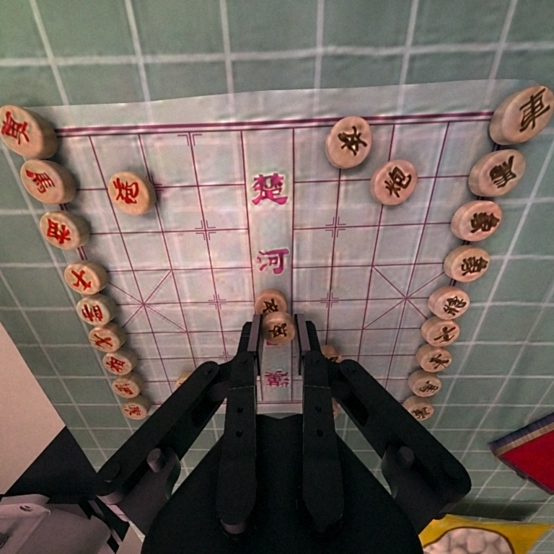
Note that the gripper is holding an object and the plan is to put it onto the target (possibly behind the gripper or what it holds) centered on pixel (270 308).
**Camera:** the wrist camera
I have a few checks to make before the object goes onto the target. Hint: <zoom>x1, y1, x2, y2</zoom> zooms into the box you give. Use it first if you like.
<zoom>220, 270, 320, 370</zoom>
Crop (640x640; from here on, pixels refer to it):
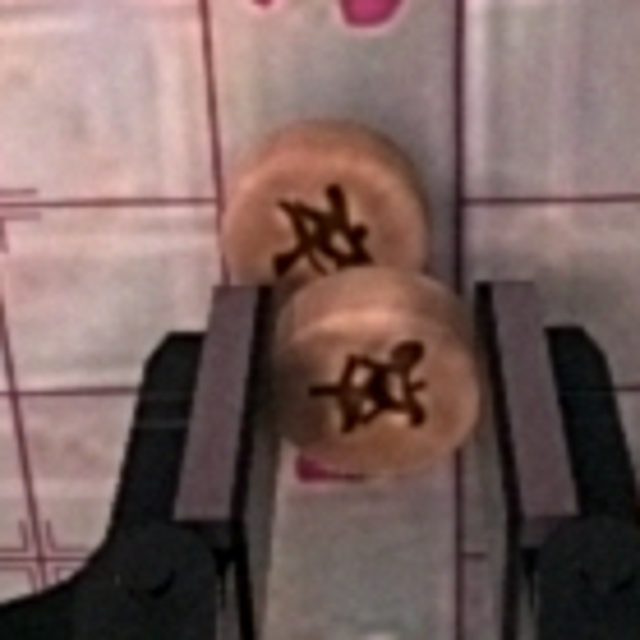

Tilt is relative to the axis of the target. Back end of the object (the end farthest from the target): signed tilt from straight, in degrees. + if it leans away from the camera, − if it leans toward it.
5°

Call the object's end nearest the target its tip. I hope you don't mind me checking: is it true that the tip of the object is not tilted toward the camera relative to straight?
No

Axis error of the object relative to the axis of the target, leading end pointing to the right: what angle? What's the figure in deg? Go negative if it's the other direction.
-1

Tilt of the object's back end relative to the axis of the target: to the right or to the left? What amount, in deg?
1° right

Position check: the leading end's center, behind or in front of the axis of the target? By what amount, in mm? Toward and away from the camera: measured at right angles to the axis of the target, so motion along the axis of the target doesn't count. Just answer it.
11 mm behind
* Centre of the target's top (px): x=325, y=245
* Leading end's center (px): x=375, y=343
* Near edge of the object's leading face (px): x=380, y=259
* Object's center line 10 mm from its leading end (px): x=376, y=401
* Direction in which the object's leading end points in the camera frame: [0.01, -0.47, 0.88]
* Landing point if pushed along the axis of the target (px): x=376, y=328
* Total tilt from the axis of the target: 5°
